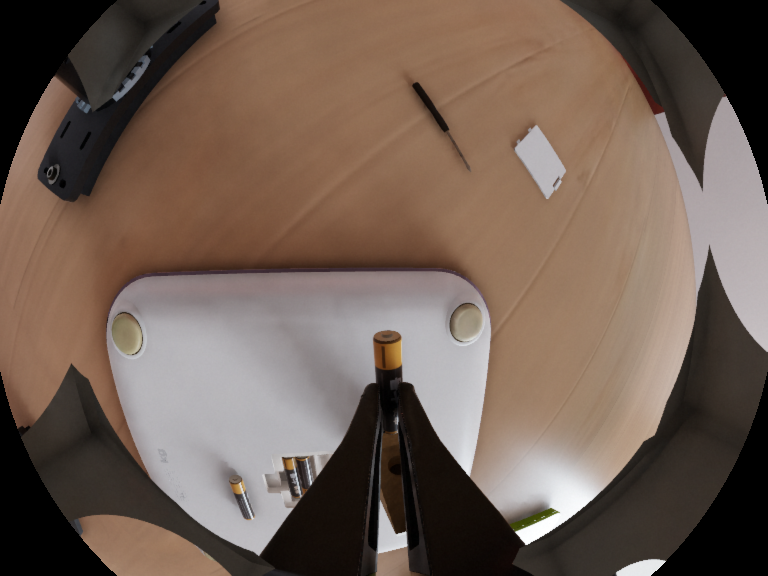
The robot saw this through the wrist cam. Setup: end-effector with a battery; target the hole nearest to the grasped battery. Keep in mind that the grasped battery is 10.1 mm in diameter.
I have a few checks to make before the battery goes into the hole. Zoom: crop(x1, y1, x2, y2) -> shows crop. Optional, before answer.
crop(310, 340, 480, 510)
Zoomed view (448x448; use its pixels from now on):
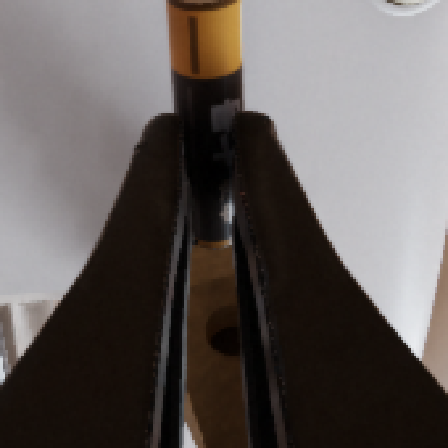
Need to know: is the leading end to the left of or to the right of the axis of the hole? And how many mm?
2.1 mm left
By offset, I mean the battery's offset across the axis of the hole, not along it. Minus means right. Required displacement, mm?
-2.1 mm
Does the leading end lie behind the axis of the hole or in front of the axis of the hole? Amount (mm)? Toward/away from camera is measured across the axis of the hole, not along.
8.5 mm behind
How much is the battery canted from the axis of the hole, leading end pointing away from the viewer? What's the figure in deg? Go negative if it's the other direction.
-20
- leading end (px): (214, 230)
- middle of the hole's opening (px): (233, 329)
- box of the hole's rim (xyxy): [204, 304, 262, 355]
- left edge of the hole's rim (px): (204, 331)
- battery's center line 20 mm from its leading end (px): (210, 133)
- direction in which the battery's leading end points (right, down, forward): [0.05, 0.97, 0.24]
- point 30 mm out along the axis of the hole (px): (230, 271)
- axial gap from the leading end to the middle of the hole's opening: 28.1 mm
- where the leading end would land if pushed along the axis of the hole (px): (219, 291)
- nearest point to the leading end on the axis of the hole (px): (231, 275)
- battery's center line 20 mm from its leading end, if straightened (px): (209, 168)
